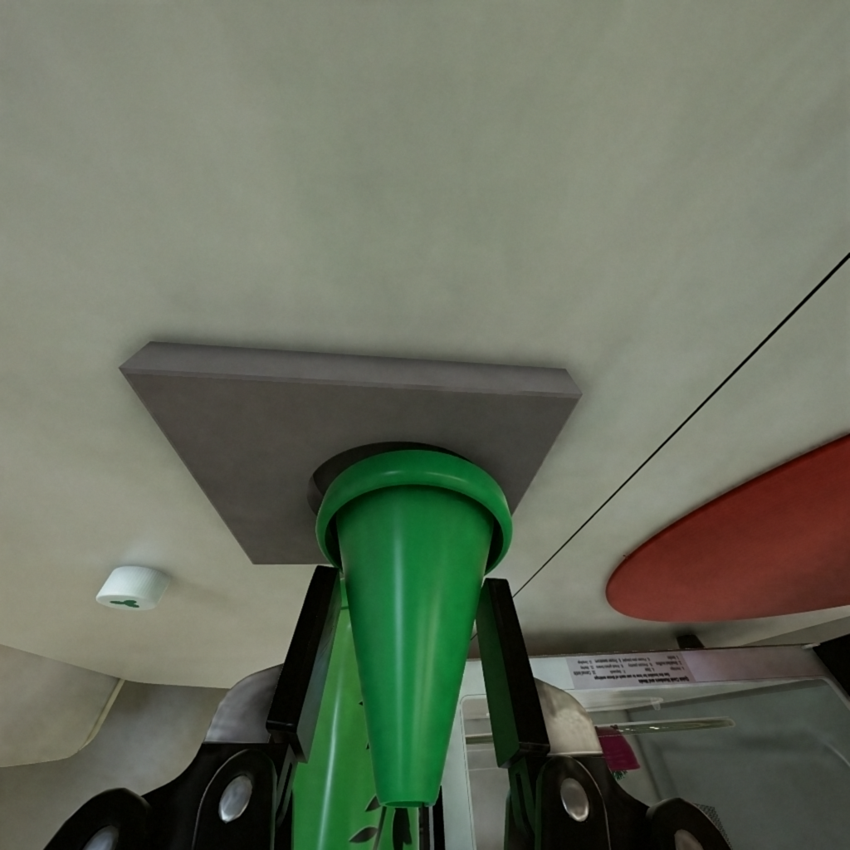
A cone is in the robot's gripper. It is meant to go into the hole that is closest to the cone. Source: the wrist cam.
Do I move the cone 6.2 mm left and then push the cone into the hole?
Not yet. Swing the cone's tail end 3 degrees right and 10 degrees away from the camera, pivoting on its leading end. Then make that move, and slide it straight in.
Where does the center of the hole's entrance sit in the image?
(399, 502)
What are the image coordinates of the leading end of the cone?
(415, 520)
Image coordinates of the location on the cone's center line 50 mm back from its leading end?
(410, 686)
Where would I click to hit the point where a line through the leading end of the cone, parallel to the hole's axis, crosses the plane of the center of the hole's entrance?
(414, 501)
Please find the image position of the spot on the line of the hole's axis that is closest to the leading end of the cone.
(399, 521)
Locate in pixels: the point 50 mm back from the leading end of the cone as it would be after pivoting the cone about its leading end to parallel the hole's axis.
(419, 694)
